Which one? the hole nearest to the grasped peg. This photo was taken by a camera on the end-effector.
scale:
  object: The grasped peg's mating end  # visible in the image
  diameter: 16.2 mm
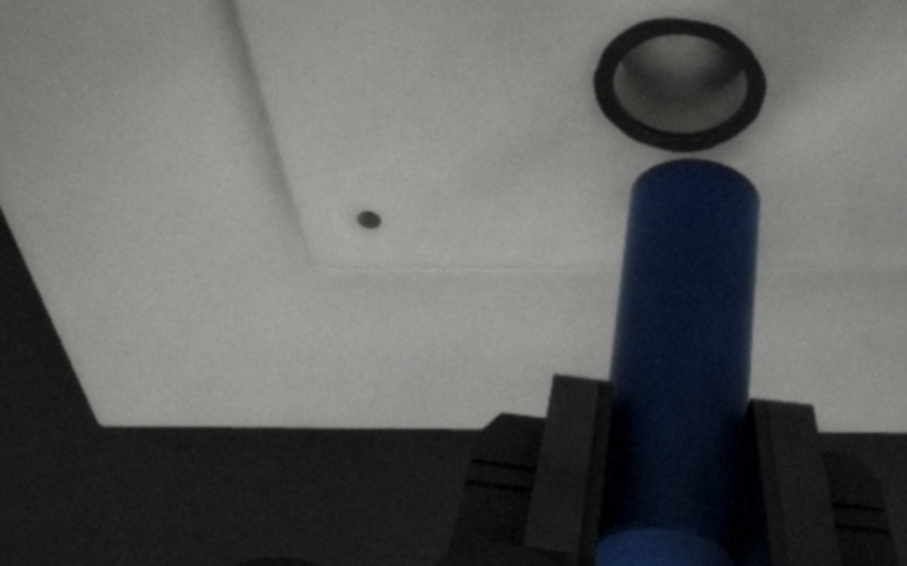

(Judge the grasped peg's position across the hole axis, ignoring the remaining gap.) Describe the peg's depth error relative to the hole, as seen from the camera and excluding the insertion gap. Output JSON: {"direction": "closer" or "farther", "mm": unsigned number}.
{"direction": "farther", "mm": 5.7}
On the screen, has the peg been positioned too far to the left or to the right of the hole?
It has been positioned too far to the right.
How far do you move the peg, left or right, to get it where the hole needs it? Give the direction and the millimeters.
2.8 mm left
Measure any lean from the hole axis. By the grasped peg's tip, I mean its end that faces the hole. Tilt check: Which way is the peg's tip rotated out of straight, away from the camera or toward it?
The tip is rotated 7° toward the camera.
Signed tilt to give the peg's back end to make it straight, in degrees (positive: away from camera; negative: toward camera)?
-7°
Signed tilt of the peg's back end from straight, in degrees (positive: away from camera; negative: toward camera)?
+7°
